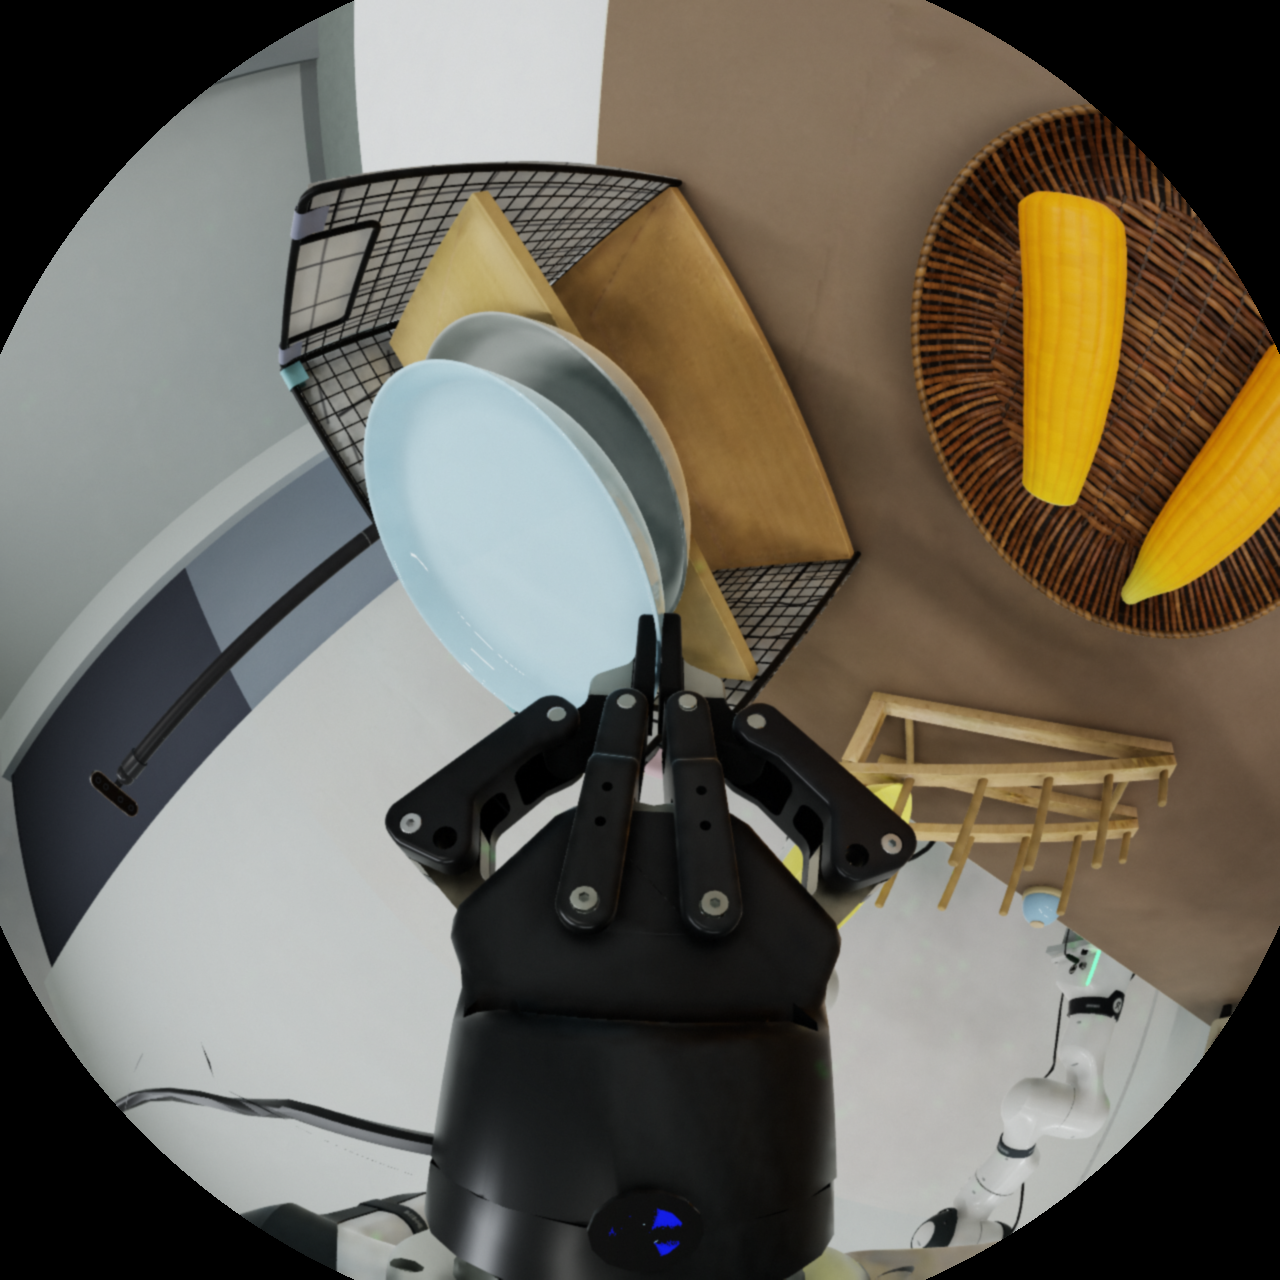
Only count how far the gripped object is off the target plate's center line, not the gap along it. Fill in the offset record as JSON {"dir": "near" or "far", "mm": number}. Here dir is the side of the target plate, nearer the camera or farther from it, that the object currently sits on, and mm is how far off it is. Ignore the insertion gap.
{"dir": "near", "mm": 9}
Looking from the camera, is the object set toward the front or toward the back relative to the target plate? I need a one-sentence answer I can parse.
It is set toward the front.
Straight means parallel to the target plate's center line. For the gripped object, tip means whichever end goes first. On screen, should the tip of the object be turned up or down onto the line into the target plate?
up
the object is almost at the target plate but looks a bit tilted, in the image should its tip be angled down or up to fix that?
its tip should be angled up.
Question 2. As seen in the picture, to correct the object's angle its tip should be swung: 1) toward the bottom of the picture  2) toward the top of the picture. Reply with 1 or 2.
2
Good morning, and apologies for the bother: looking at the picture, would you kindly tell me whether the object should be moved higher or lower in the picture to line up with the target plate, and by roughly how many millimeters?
Higher, by 18 mm
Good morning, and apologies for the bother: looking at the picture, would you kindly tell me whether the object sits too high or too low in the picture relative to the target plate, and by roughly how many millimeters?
Too low, by 18 mm
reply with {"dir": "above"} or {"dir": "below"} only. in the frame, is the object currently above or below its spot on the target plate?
{"dir": "below"}
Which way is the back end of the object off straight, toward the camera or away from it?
Toward the camera, by 7°.
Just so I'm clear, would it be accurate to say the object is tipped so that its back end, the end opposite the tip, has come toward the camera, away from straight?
Yes
